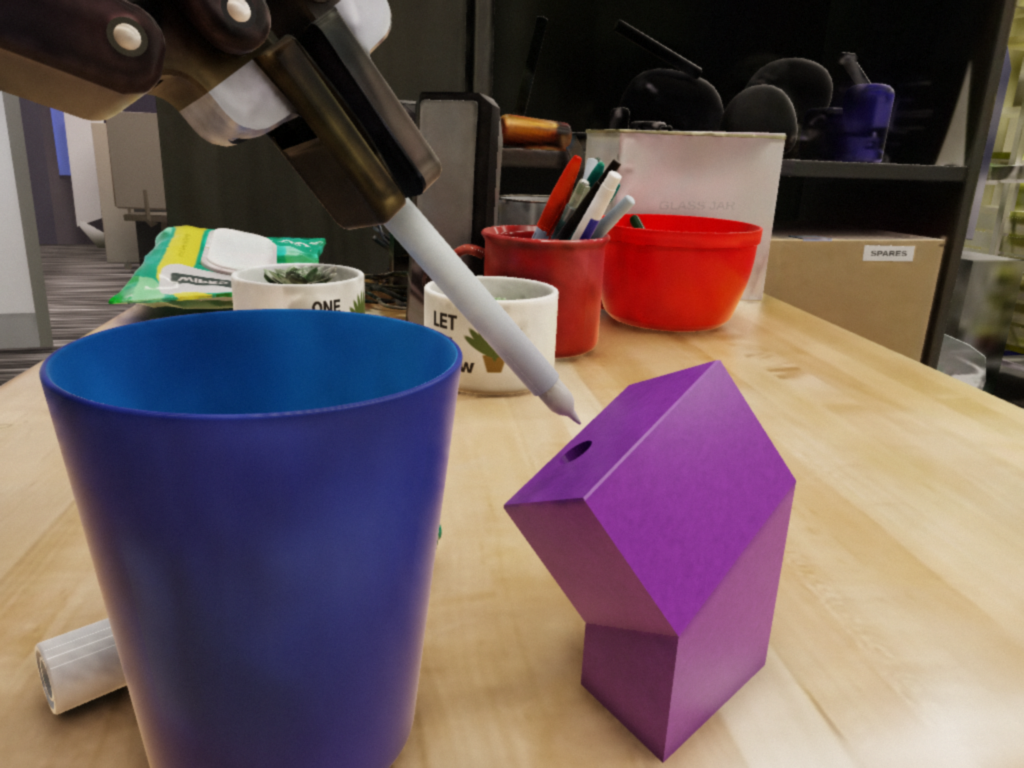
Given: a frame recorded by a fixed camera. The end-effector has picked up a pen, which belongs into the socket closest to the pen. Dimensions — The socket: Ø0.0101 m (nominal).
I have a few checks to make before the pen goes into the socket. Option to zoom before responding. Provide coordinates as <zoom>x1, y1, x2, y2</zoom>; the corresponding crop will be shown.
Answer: <zoom>490, 310, 660, 480</zoom>
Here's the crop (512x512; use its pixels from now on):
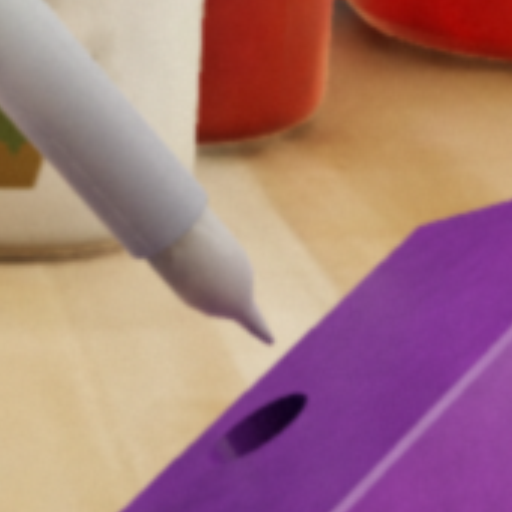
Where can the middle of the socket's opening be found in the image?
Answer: [257, 428]
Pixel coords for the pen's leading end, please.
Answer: [271, 342]
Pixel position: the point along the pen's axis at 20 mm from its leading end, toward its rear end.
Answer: [122, 171]
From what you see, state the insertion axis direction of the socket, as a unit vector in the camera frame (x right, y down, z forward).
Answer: [0.56, 0.81, 0.16]
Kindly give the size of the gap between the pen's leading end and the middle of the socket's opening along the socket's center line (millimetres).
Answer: 7
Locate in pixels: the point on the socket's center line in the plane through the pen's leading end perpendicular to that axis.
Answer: [213, 364]
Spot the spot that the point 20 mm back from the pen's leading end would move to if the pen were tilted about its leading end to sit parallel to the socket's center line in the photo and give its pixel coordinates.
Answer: [138, 146]
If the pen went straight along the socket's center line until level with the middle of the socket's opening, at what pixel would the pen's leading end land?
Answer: [316, 408]
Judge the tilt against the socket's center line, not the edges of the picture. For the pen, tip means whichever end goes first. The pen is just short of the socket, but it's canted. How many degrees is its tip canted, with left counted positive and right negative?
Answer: -6°
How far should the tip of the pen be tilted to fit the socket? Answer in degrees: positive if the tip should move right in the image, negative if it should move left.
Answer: -6°
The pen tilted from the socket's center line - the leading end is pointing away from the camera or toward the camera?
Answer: Away
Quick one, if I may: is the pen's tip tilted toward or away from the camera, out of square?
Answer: Away
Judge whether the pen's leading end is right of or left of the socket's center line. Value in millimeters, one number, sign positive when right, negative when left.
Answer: 5
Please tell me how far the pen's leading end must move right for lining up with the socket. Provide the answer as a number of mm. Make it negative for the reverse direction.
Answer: -5
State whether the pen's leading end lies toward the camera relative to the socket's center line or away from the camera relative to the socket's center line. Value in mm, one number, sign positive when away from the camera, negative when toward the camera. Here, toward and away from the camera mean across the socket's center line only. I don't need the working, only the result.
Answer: -5
